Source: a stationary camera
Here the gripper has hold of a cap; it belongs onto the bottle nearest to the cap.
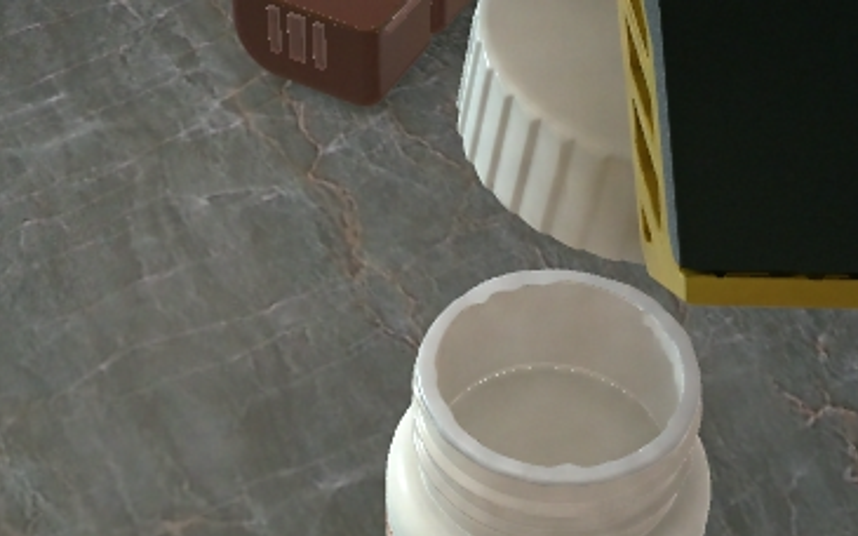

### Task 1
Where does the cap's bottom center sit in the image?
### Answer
[635, 129]
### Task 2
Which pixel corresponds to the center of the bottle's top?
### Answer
[559, 369]
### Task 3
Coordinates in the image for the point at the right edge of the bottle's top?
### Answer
[704, 387]
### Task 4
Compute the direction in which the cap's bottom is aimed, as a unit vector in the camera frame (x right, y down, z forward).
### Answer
[-0.08, 0.60, 0.80]
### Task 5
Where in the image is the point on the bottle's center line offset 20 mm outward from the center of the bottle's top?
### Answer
[571, 257]
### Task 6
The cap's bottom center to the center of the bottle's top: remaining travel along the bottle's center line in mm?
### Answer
30.7 mm
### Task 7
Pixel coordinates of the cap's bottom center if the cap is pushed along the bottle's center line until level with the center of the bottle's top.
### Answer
[610, 309]
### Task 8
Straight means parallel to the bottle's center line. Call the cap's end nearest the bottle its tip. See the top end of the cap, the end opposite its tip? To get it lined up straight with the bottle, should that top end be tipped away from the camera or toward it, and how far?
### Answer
Away from the camera, 3 degrees.
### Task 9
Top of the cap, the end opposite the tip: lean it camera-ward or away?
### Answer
Away
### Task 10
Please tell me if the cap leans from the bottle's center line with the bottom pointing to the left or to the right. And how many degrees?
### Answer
Left, 6 degrees
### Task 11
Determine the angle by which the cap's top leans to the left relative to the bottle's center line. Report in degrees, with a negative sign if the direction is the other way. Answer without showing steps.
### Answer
-6
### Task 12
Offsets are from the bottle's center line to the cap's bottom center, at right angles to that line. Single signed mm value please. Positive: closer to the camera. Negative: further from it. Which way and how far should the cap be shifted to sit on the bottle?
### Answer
11.2
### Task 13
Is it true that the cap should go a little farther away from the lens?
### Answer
No
